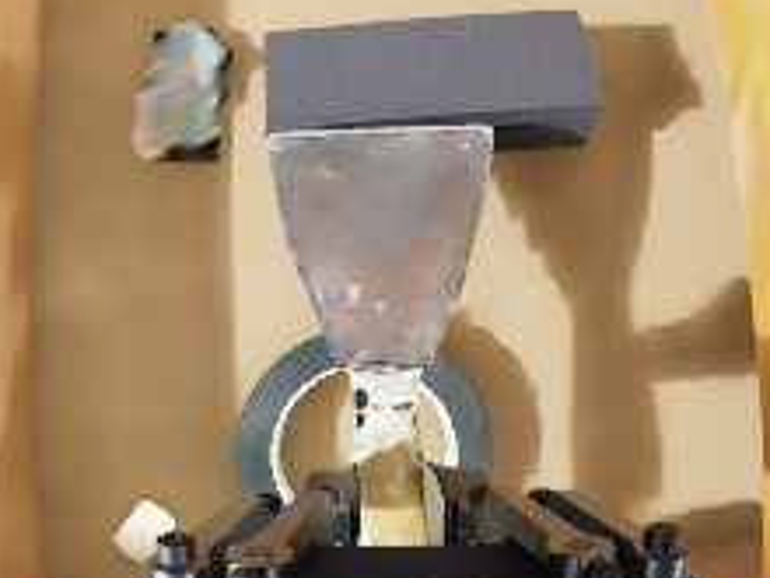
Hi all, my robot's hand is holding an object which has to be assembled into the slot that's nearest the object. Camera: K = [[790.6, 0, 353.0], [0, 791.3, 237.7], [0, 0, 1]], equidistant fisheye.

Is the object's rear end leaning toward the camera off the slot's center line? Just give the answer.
no
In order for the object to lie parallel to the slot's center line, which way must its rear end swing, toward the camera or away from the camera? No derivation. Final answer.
toward
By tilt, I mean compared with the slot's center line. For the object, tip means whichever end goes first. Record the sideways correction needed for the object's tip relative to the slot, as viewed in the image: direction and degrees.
Left, 3°
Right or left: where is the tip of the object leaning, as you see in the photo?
right
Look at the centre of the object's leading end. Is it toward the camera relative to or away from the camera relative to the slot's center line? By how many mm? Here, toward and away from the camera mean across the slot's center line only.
Hard to tell from this view: probably between 34.0 mm toward and 23.0 mm toward. I'd look again from closer, or from another side.
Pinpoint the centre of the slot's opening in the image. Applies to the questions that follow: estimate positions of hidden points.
(427, 132)
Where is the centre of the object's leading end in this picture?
(378, 127)
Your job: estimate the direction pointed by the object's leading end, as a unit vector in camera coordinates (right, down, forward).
[-0.03, -0.96, 0.26]
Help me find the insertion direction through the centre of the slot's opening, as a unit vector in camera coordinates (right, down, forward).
[-0.07, -0.91, 0.40]
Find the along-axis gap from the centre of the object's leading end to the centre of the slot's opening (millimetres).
10.9 mm
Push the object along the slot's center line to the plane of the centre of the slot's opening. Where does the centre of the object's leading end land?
(375, 99)
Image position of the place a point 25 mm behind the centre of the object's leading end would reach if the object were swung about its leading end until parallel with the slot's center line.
(385, 196)
